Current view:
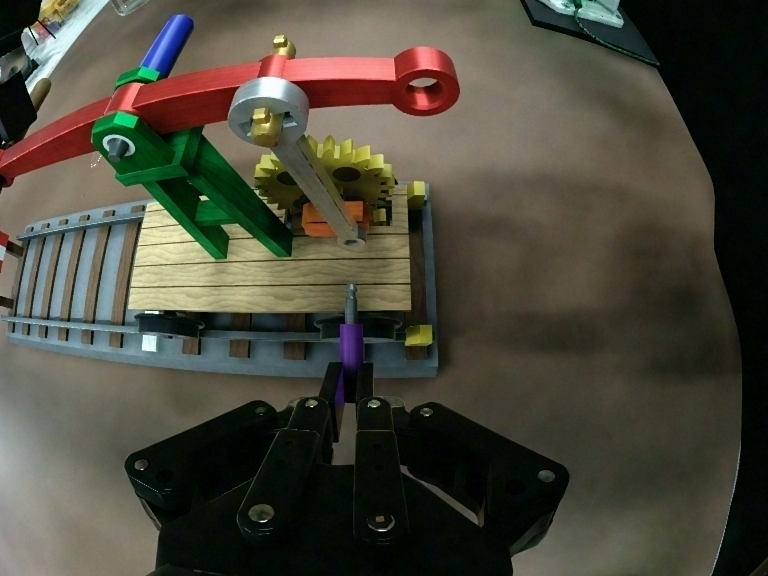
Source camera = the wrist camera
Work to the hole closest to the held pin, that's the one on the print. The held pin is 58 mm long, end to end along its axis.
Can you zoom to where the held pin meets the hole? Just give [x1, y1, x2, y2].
[250, 210, 410, 370]
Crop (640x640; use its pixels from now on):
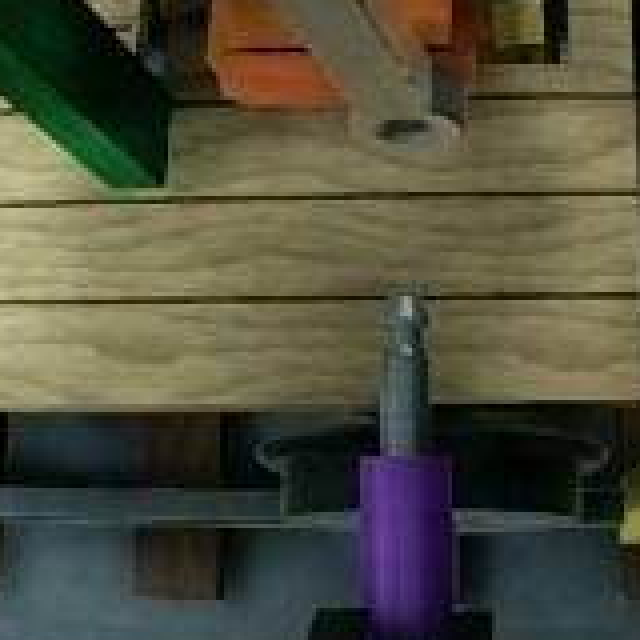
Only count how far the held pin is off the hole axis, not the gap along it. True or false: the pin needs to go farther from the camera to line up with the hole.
False
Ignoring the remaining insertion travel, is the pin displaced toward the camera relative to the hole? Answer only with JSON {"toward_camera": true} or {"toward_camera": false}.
{"toward_camera": false}
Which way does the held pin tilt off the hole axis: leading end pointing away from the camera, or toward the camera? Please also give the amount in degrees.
Toward, 5°
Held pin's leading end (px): [405, 297]
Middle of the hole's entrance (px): [406, 130]
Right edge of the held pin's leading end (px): [426, 297]
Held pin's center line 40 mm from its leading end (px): [408, 622]
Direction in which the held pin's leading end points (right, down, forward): [-0.01, -0.99, 0.13]
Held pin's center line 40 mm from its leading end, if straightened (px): [405, 624]
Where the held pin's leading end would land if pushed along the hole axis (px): [407, 139]
